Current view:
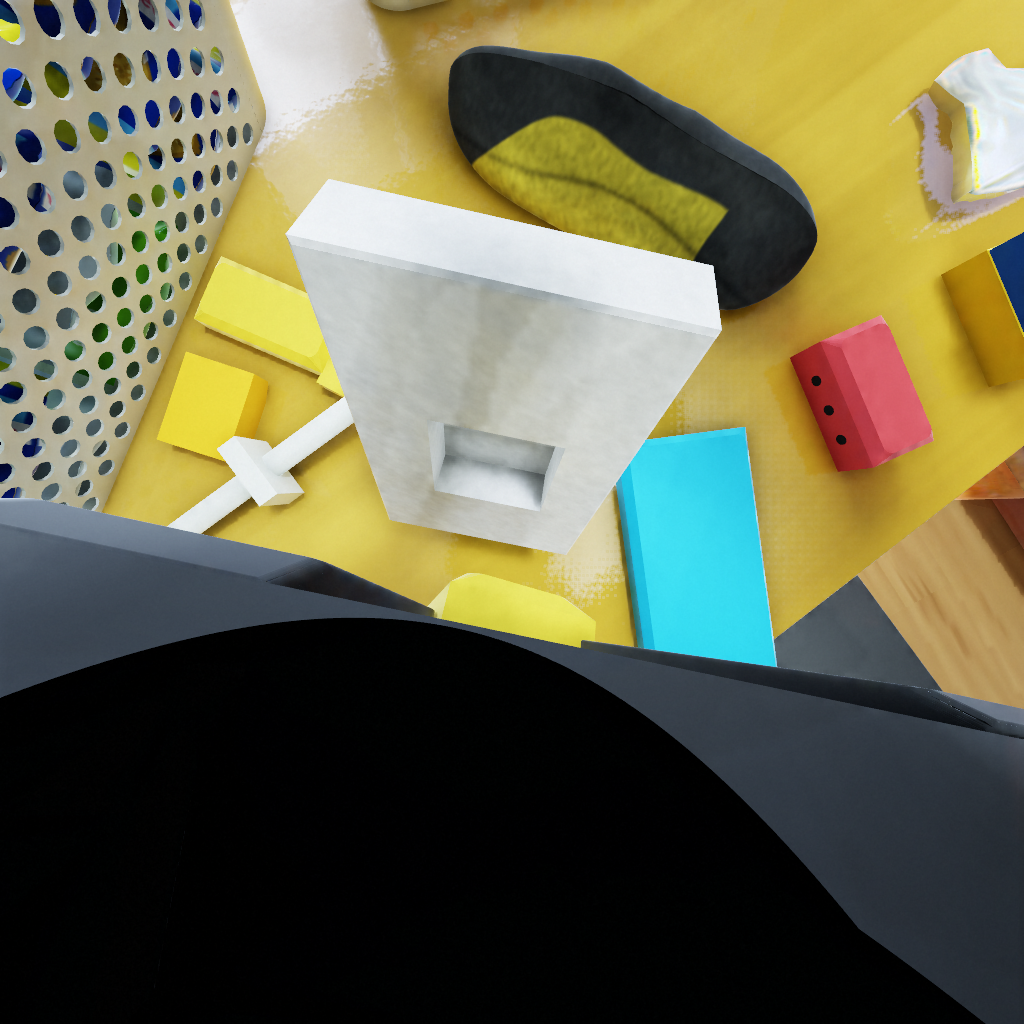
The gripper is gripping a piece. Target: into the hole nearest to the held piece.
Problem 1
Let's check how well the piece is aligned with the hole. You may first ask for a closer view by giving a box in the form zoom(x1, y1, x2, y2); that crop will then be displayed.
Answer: zoom(300, 370, 680, 750)
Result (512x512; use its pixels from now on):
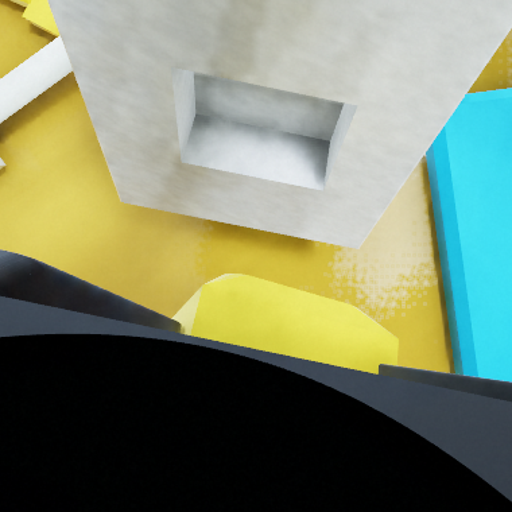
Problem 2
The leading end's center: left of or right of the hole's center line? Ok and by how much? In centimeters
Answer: Right, 0.95 cm
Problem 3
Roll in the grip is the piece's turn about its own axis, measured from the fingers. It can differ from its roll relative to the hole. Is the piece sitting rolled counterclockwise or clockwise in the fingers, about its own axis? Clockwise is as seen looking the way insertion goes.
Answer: Clockwise
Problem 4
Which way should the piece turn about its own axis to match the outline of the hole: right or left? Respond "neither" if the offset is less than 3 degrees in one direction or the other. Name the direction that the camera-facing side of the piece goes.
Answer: Left
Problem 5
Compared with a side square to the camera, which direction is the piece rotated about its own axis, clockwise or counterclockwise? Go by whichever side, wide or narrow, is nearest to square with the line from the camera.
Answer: Clockwise
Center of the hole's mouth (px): (257, 137)
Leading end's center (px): (274, 306)
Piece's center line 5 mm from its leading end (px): (269, 333)
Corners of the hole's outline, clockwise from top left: (170, 67), (357, 105), (323, 190), (181, 162)
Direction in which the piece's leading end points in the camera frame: [0.16, -0.87, 0.47]
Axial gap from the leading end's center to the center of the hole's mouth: 3.49 cm
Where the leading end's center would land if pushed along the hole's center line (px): (302, 146)
